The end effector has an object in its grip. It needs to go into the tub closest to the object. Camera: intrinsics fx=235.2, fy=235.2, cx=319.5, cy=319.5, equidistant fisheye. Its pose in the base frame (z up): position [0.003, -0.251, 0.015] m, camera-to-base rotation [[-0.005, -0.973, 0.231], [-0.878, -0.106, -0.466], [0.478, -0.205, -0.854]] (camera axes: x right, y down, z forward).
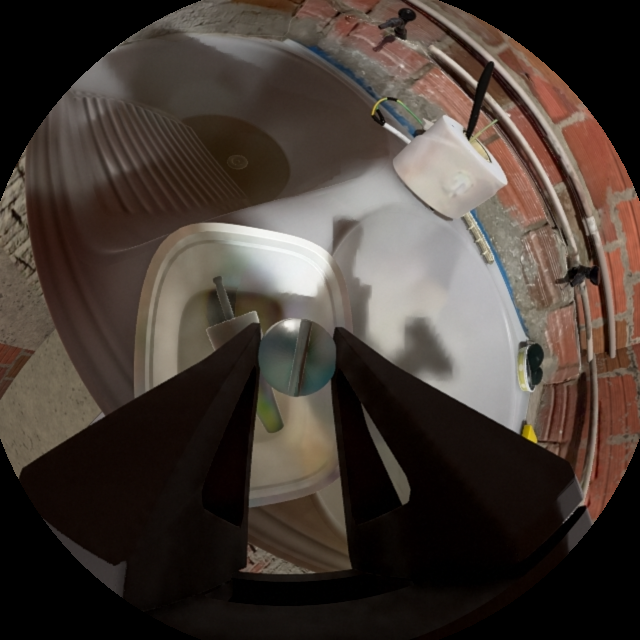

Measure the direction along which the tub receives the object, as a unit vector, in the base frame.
[0.00, 0.00, -1.00]

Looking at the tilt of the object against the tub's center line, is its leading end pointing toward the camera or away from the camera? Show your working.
Leading end at (295, 355)
10 mm back along its center line: (298, 357)
If it were straight, that would be at (306, 353)
The difference has a component of 8.3 px toward the camera
At about 2.77 px/mm, that's 8.3 / 2.77 = 3.0 mm
Its tail end leans asin(3.0 / 10) = 17° that way, so its leading end points away from the camera
Final answer: away

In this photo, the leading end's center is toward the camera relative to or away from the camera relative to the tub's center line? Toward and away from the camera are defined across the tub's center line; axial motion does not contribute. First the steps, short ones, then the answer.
Leading end at (295, 355), tub at (255, 364)
Gap along the axis ≈ 5.9 mm
Pushed straight in, it lands at (289, 356)
Its miss has a component of 34.9 px away from the camera
Scale that way ≈ 2.5 px/mm
Offset = 34.9 / 2.5 = 14.0 mm
Final answer: away

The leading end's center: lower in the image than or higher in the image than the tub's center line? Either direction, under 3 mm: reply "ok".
ok

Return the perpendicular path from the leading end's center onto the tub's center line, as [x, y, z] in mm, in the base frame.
[-3.9, 13.5, 0.0]

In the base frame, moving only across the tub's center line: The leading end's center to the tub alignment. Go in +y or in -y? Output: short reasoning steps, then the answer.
Move down in the image ≈ 1.2 mm, along [-0.98, -0.19, 0.00]
Move away from the camera ≈ -14.0 mm, along [0.19, -0.98, 0.00]
y: 1.2 × -0.19 + -14.0 × -0.98 = 13.5 mm
Final answer: +y

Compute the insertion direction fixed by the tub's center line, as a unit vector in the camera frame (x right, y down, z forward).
[-0.48, 0.20, 0.85]

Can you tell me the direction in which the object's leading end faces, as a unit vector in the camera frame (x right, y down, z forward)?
[-0.21, 0.06, 0.97]

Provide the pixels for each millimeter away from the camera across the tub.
2.6

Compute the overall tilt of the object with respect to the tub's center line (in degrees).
19°
